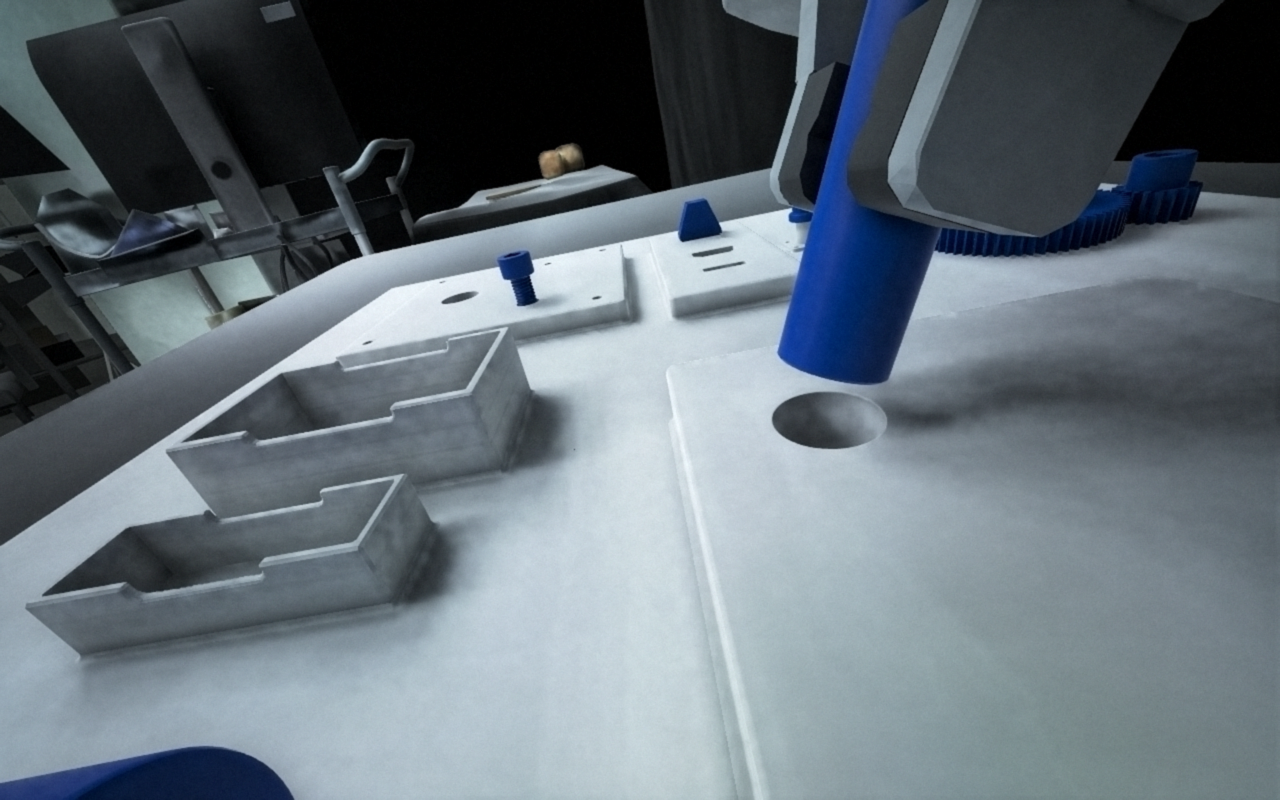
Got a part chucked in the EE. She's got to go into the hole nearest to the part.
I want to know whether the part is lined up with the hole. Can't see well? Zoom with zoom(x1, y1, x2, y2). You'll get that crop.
zoom(600, 140, 1000, 540)
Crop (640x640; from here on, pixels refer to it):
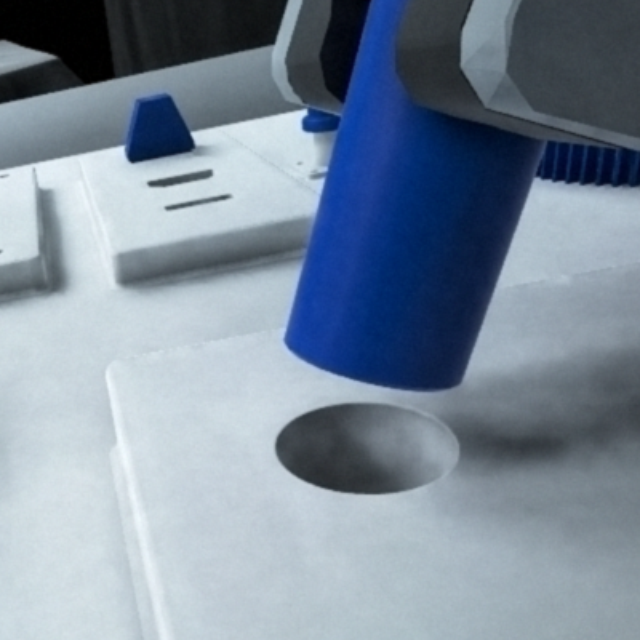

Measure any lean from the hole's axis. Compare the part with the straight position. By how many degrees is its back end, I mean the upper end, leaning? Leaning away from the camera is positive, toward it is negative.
+13°

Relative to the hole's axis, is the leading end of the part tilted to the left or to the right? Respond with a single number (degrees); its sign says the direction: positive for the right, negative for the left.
-15

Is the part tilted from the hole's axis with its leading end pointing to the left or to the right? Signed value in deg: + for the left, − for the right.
15

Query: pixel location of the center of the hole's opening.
(363, 443)

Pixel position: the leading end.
(368, 362)

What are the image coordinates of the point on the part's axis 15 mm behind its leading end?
(418, 199)

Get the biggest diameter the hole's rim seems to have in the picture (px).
181

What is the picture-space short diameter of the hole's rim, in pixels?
91

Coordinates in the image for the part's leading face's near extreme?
(374, 386)

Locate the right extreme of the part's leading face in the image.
(459, 383)

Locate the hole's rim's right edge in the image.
(458, 444)

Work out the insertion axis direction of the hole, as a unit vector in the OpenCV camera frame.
[0.18, 0.86, 0.47]

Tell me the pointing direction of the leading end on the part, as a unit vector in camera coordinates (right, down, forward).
[-0.14, 0.92, 0.37]

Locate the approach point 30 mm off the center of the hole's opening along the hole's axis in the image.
(364, 132)

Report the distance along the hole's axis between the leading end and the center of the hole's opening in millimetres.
9.0 mm

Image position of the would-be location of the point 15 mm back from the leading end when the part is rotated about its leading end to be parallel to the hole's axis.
(369, 204)

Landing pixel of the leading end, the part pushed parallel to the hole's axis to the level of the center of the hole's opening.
(368, 443)
